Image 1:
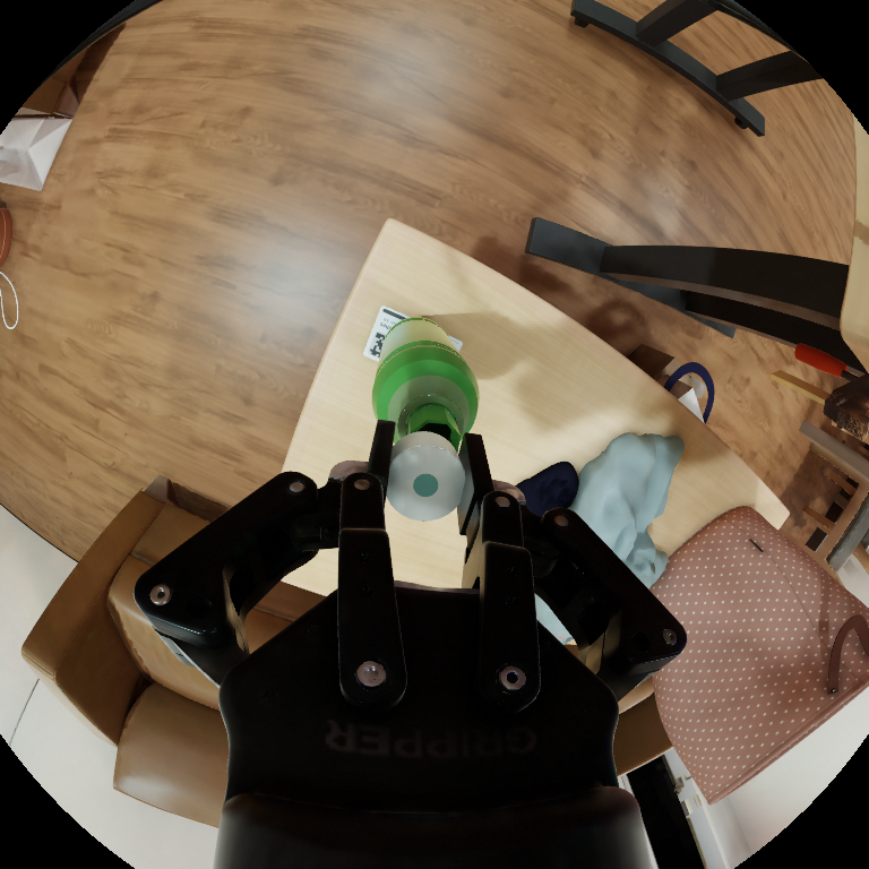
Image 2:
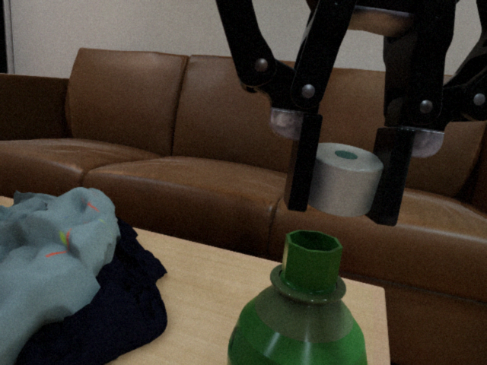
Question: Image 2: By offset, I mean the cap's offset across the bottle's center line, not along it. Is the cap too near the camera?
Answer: No
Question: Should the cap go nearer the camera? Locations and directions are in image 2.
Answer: Yes
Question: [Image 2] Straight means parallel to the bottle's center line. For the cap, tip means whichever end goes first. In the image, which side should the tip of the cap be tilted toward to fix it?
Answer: Right
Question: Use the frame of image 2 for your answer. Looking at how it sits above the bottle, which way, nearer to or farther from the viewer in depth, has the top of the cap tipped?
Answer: Toward the viewer
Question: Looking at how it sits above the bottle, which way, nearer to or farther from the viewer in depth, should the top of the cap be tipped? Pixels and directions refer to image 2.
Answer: Away from the viewer
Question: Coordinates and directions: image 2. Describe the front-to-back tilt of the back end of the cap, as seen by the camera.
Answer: Leaning toward the camera
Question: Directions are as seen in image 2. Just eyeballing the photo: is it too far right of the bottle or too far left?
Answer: It's too far right.
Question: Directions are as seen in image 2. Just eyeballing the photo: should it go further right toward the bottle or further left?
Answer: It should go further left.
